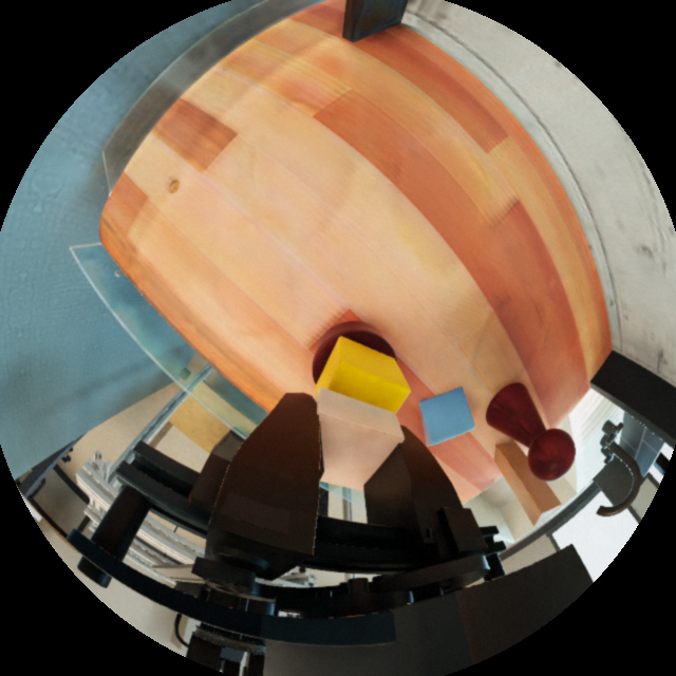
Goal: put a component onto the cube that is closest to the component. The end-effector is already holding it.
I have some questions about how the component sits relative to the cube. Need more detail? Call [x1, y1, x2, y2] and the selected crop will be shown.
[240, 300, 470, 530]
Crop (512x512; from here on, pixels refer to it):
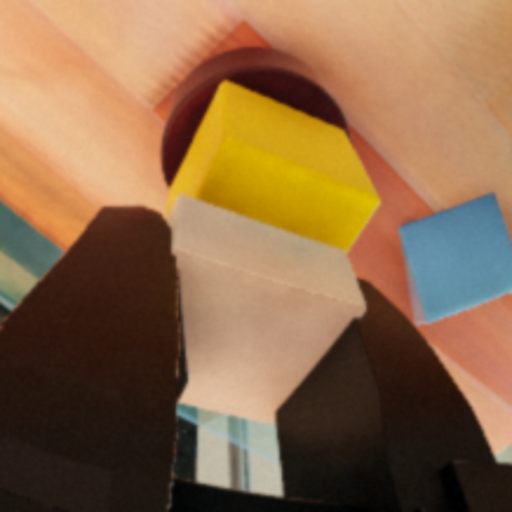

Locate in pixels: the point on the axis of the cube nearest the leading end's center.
[271, 259]

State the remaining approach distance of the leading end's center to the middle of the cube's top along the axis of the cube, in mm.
5.1 mm

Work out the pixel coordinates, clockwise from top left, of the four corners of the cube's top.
[225, 136], [385, 200], [302, 321], [155, 274]

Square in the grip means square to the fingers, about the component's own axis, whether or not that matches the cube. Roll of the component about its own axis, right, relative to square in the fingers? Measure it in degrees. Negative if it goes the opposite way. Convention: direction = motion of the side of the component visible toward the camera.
-1

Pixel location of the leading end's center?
[228, 289]

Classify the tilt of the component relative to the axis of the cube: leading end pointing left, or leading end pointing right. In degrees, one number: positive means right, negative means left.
-1

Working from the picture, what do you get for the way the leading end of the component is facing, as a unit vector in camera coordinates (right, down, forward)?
[-0.02, -0.31, 0.95]

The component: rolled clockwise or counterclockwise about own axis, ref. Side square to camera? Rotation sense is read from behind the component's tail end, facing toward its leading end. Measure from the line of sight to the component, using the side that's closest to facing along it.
Clockwise

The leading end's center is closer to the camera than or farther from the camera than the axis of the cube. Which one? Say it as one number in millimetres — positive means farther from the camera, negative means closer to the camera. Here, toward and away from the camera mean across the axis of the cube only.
5.4

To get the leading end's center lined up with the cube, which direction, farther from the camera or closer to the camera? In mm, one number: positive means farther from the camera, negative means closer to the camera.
-5.4

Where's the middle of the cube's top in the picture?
[268, 241]

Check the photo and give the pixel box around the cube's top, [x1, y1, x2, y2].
[155, 136, 385, 321]

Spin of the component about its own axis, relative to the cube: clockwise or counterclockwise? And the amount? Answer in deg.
1 degree counterclockwise

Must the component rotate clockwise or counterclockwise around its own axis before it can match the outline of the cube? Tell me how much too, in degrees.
1 degree clockwise

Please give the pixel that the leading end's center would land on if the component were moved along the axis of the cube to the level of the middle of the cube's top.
[227, 270]

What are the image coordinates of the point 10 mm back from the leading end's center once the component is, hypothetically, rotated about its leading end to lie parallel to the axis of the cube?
[229, 333]
